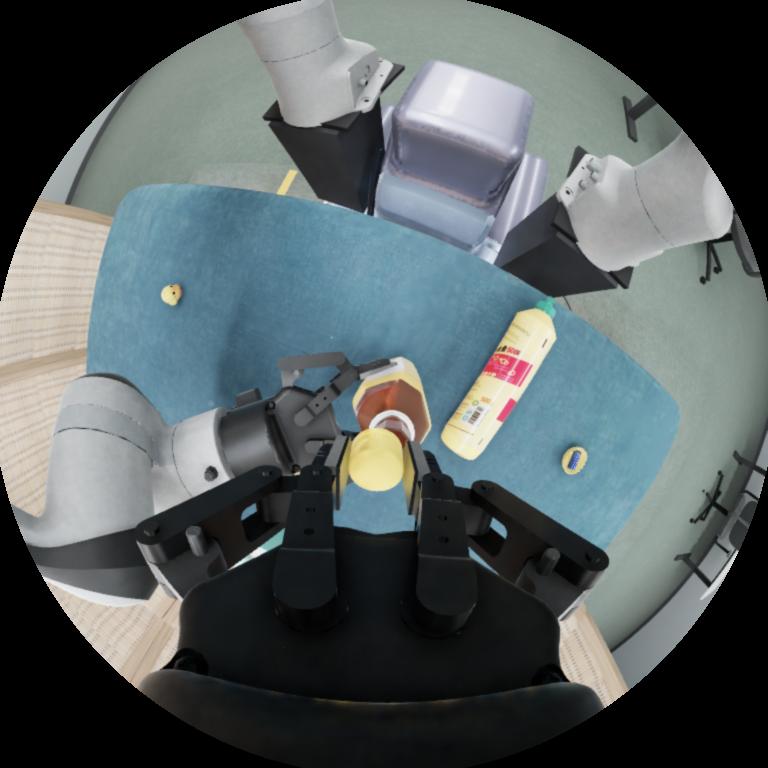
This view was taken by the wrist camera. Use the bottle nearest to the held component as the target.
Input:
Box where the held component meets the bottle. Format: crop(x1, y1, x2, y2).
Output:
crop(310, 380, 420, 490)
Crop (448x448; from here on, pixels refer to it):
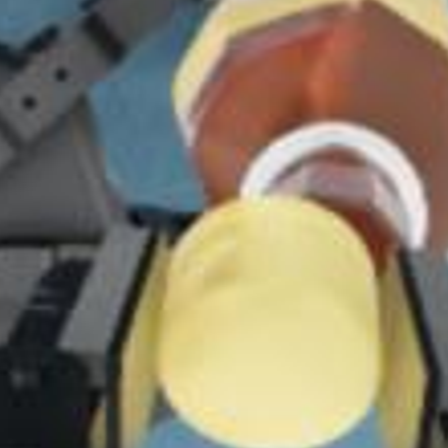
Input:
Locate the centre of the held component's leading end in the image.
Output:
(275, 284)
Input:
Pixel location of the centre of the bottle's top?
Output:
(328, 272)
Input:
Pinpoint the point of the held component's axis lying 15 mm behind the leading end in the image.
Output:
(273, 352)
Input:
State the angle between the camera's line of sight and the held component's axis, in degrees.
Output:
36°
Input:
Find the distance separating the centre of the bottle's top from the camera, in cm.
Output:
15.7 cm
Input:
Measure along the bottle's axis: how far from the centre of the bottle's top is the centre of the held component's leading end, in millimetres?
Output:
3.9 mm
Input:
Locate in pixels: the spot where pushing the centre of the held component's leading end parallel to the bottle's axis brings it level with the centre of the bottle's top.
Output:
(277, 272)
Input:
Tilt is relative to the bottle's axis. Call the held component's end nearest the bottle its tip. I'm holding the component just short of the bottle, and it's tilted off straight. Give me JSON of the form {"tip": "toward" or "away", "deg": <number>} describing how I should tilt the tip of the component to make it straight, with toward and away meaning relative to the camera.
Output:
{"tip": "away", "deg": 10}
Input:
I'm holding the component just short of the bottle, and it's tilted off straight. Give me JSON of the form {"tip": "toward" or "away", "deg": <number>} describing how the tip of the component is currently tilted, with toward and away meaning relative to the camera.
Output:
{"tip": "toward", "deg": 10}
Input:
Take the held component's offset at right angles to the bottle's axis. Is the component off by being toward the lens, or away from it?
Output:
Away from the lens, 1.1 mm.
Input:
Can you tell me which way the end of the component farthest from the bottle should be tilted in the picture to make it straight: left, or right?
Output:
Left
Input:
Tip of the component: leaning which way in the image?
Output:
Left
